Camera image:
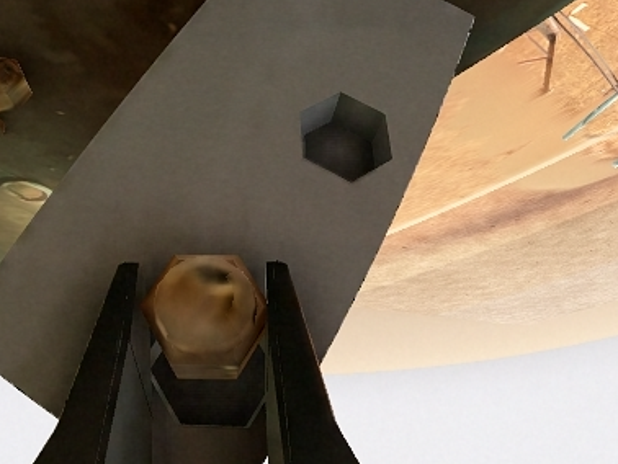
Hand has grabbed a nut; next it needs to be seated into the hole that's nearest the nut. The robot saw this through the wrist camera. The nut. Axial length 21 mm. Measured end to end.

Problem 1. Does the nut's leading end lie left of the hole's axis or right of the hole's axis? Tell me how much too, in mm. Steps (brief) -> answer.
Leading end at (208, 331), hole at (213, 366)
Gap along the axis ≈ 6.5 mm
Pushed straight in, it lands at (208, 337)
Its miss has a component of 4.1 px left
Scale that way ≈ 5.57 px/mm
Offset = 4.1 / 5.57 = 0.7 mm
Answer: left, 0.7 mm

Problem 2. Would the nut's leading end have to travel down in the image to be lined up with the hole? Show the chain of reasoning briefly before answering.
Leading end at (208, 331), hole at (213, 366)
Gap along the axis ≈ 6.5 mm
Pushed straight in, it lands at (208, 337)
Its miss has a component of 28.4 px up in the image
Scale that way ≈ 5.43 px/mm
Offset = 28.4 / 5.43 = 5.2 mm
Answer: yes

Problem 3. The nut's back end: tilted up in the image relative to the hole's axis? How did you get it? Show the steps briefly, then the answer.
Leading end at (208, 331)
20 mm back along its center line: (203, 297)
If it were straight, that would be at (206, 307)
The difference has a component of 10.5 px up in the image
At about 7.22 px/mm, that's 10.5 / 7.22 = 1.5 mm
Its back end leans asin(1.5 / 20) = 4° that way, so its leading end points down in the image
Answer: yes
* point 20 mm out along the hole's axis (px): (212, 352)
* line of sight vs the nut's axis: 14 deg
